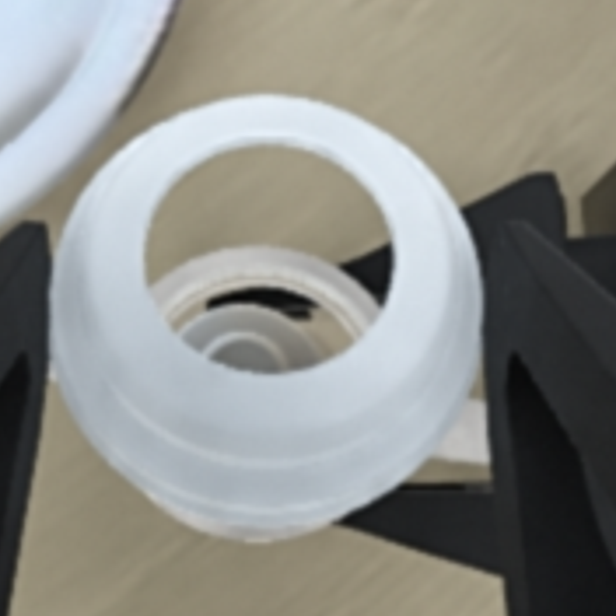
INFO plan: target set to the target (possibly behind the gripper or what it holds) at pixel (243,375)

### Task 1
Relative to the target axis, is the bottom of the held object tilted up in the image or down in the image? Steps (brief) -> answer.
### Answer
Bottom at [265, 313]
20 mm back along its center line: [269, 262]
If it were straight, that would be at [270, 290]
The difference has a component of 28.5 px up in the image
At about 9.67 px/mm, that's 28.5 / 9.67 = 2.9 mm
Its upper end leans asin(2.9 / 20) = 8° that way, so its bottom points down in the image
Answer: Down
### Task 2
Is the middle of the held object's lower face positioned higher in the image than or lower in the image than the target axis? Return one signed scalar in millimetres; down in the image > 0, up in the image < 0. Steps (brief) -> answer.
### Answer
Bottom at [265, 313], target at [243, 375]
Gap along the axis ≈ 10.2 mm
Pushed straight on, it lands at [263, 323]
Its miss has a component of 52.8 px up in the image
Scale that way ≈ 7.6 px/mm
Offset = 52.8 / 7.6 = 6.9 mm
Answer: -6.9
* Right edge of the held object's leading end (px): [477, 310]
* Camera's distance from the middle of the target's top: 13.2 cm
